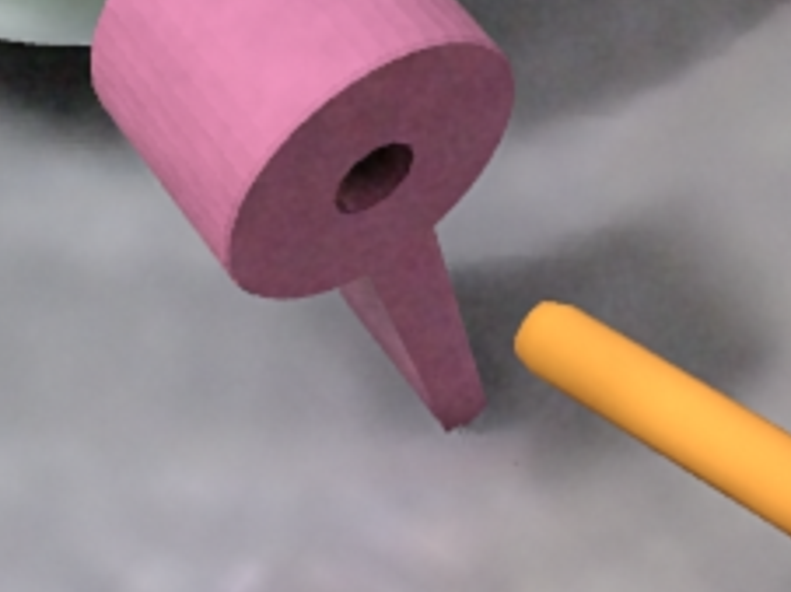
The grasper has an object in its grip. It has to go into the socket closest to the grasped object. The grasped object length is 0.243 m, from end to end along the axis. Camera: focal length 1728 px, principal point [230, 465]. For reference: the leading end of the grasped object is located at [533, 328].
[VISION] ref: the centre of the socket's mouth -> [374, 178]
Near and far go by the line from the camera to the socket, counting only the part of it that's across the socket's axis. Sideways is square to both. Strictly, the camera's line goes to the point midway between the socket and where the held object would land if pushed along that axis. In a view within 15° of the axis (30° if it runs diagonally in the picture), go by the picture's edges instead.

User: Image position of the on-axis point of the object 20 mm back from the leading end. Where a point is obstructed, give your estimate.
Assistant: [732, 449]
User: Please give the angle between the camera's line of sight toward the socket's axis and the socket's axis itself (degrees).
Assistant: 61°
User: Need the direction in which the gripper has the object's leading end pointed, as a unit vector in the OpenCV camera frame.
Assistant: [-0.70, -0.52, 0.49]
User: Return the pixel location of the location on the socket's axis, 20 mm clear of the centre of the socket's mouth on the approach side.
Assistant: [499, 332]
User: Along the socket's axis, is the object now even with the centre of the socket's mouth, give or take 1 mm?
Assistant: no
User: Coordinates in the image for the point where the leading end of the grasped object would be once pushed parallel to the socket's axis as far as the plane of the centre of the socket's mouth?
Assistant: [377, 138]
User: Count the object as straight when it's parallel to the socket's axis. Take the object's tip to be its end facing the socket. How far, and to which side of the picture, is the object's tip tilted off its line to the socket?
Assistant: 17° to the left
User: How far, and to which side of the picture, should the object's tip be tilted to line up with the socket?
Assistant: 17° to the right
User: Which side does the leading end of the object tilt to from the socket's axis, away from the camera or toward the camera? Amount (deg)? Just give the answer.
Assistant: away, 4°
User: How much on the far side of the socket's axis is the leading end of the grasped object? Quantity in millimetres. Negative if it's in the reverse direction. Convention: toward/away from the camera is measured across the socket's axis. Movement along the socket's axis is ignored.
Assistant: -5.4
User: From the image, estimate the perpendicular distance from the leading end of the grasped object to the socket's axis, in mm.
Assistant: 5.9 mm
